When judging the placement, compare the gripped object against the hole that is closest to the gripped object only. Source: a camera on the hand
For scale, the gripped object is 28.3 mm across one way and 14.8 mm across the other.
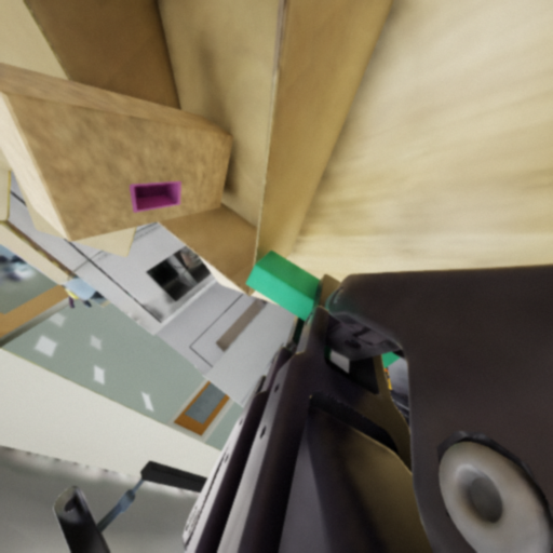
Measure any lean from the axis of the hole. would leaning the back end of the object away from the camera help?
no
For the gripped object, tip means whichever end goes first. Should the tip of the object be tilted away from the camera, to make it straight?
Yes
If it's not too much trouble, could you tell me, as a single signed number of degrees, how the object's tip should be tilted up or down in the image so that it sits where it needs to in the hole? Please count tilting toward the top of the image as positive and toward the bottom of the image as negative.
+6°
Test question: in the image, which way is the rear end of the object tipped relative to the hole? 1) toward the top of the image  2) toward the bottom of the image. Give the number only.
1
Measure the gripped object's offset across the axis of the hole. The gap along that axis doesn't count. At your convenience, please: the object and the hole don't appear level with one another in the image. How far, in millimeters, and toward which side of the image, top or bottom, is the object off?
Toward the top, 4 mm
